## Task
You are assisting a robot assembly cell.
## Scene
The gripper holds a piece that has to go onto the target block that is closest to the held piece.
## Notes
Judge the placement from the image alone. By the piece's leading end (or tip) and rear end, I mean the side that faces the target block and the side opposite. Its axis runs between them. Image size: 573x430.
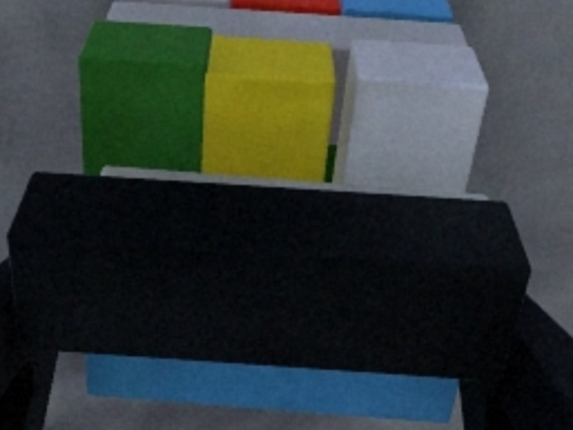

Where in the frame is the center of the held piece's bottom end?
(264, 241)
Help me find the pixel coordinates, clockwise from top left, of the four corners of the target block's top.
(203, 72), (339, 81), (326, 182), (199, 174)
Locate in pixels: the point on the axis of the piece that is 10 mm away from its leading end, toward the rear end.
(262, 311)
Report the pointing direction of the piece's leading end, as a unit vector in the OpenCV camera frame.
[0.05, -0.46, 0.89]
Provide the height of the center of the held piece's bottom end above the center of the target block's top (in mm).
17.1 mm
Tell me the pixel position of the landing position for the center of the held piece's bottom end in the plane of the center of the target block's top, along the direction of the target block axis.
(265, 148)
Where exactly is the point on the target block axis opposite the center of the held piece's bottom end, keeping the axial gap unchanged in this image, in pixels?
(265, 220)
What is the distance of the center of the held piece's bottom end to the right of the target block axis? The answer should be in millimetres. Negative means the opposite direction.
-0.1
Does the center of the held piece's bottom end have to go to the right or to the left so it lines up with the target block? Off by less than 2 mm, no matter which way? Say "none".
none
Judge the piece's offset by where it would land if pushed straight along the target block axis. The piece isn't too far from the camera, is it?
Yes, it is.
